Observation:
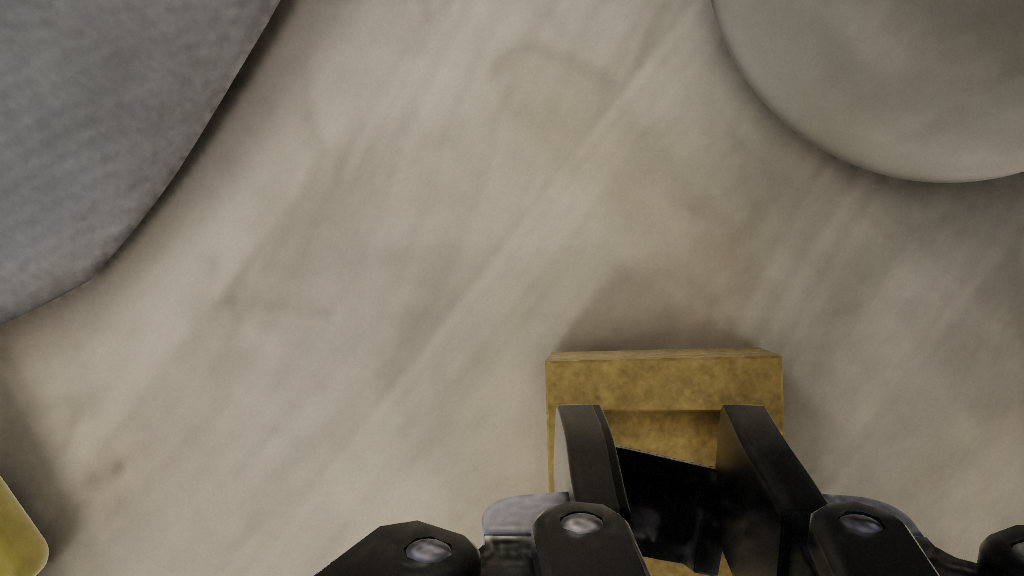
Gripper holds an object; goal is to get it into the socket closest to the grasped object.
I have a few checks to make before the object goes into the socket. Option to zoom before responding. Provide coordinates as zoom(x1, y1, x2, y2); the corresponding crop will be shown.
zoom(430, 216, 790, 576)
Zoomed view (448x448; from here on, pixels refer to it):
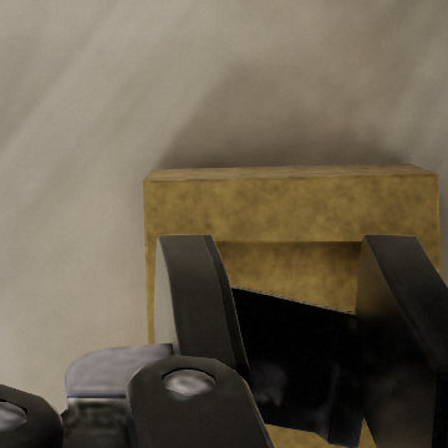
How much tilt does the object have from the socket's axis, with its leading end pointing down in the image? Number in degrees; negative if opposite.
1
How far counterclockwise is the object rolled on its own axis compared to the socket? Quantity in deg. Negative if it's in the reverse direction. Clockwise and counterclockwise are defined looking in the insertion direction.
-13
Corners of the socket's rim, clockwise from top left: [190, 242], [369, 238], [373, 377], [194, 380]
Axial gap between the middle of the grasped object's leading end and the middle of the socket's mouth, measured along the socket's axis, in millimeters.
Hard to tell when looking along the axis: probably 15 to 36 mm. A look from the side would settle it.
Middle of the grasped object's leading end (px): [268, 357]
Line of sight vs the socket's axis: 10°
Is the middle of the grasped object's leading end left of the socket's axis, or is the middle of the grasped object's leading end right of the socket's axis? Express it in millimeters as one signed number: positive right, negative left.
-2.9
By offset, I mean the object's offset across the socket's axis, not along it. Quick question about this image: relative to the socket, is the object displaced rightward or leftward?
It's displaced leftward.
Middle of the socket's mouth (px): [281, 309]
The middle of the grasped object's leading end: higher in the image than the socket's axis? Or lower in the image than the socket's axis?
Lower
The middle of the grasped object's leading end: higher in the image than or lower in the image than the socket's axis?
Lower
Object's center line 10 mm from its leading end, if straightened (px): [271, 373]
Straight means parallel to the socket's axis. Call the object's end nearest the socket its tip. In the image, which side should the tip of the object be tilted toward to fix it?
Right
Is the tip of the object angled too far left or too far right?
Too far left
